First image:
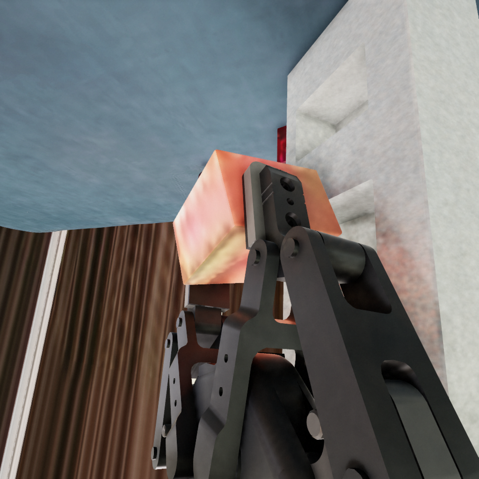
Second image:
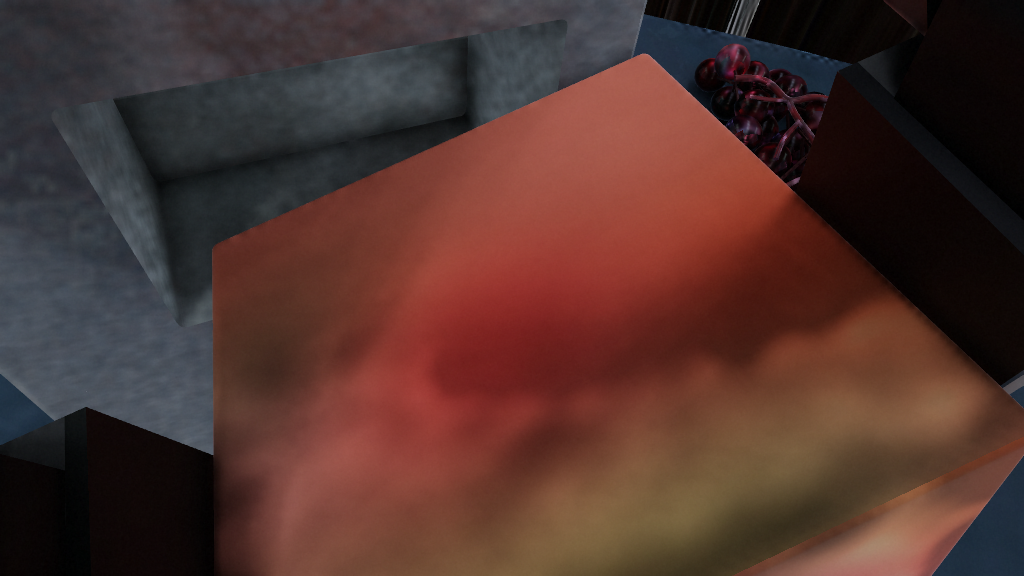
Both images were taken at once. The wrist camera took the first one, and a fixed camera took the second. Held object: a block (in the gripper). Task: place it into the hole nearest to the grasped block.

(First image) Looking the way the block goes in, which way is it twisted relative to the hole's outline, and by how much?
Counterclockwise, 17°

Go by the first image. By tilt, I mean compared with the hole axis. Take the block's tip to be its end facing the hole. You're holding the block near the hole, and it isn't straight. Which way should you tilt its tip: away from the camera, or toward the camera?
toward

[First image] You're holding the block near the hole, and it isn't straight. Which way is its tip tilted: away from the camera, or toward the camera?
away

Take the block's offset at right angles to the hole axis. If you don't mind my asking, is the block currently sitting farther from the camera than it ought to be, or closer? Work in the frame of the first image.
farther

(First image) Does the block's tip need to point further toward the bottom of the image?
Yes

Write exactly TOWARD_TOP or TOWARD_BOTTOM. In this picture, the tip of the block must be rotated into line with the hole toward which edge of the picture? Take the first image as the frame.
TOWARD_BOTTOM

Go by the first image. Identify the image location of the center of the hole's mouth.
(328, 236)

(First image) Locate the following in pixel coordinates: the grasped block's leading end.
(293, 230)

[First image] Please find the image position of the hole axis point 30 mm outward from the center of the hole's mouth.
(278, 226)

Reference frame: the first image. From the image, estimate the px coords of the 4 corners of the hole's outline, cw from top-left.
(295, 215), (372, 178), (378, 267), (294, 280)

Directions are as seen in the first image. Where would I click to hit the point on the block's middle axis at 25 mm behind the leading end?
(255, 228)

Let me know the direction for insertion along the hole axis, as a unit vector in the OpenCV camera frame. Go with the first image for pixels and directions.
[0.91, 0.15, 0.39]

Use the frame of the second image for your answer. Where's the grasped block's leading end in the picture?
(474, 244)

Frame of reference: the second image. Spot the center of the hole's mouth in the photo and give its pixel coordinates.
(360, 185)

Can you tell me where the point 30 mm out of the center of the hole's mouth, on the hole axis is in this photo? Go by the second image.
(433, 353)

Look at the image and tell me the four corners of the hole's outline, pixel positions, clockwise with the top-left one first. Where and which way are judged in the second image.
(45, 110), (569, 17), (536, 226), (180, 329)

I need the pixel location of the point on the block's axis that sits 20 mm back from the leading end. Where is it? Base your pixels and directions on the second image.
(520, 346)

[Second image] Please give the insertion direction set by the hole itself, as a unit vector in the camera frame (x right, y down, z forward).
[-0.41, -0.74, 0.53]

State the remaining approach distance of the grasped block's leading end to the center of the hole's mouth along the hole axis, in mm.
12.8 mm

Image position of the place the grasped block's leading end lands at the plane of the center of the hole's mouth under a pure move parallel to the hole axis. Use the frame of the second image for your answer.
(442, 185)

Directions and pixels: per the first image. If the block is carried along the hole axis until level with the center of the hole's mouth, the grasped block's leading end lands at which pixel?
(313, 234)
